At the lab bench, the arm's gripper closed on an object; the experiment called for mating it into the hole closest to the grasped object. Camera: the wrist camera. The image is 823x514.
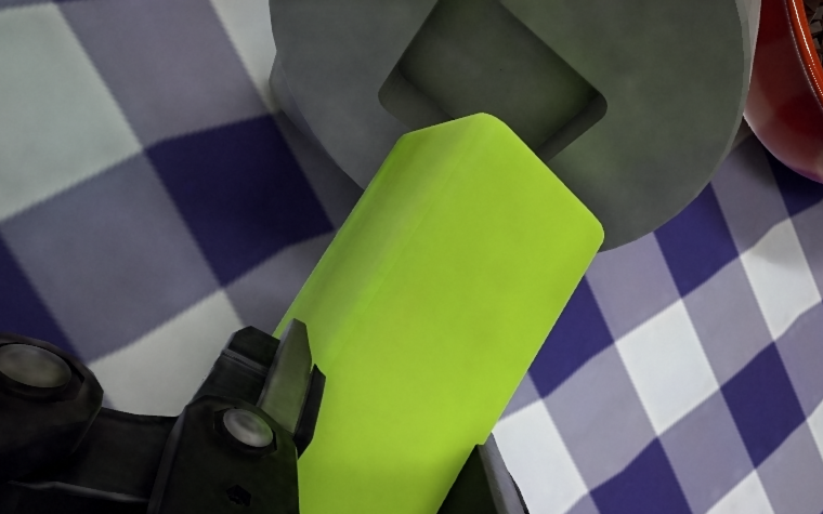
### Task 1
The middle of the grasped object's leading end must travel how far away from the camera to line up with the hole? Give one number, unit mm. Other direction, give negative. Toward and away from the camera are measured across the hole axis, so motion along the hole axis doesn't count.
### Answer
-2.5
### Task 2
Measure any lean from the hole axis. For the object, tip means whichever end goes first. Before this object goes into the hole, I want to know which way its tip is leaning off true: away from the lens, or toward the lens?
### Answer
Toward the lens
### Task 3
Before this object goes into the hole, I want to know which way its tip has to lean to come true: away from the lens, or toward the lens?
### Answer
Away from the lens
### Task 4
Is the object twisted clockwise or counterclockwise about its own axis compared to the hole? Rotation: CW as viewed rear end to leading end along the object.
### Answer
Clockwise
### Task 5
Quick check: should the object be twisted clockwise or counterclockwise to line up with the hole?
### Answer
counterclockwise
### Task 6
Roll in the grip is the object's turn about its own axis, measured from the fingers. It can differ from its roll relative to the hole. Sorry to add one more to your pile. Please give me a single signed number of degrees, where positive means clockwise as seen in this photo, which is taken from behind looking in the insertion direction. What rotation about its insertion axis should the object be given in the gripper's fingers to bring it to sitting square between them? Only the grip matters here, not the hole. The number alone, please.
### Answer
-12.8
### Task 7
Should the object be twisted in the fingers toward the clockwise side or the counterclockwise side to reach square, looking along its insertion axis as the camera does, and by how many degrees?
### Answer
the counterclockwise side, 12.8 degrees
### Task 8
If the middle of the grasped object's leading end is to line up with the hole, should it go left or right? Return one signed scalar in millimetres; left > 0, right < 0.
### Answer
+9.2
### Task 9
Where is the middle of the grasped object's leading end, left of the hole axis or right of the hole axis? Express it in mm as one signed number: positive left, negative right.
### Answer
-9.2
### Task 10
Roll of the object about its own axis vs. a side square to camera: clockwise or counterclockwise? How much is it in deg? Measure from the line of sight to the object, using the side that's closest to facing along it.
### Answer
26.9° clockwise
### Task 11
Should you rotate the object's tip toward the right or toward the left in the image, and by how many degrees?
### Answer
Toward the left, 7.2°
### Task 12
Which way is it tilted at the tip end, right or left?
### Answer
right
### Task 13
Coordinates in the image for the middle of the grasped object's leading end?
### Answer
[503, 176]
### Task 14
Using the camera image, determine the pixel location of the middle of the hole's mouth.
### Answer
[484, 103]
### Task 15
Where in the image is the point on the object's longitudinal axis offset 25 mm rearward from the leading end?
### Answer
[434, 288]
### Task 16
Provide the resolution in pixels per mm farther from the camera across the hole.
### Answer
4.3
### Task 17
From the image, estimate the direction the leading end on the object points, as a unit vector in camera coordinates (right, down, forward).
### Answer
[0.52, -0.85, 0.09]
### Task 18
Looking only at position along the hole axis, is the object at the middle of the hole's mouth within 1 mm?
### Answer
No
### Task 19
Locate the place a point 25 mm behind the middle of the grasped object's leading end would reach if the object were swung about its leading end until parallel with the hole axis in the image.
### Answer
[460, 278]
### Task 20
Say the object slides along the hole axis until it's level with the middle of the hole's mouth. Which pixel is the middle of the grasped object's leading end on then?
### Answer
[522, 133]
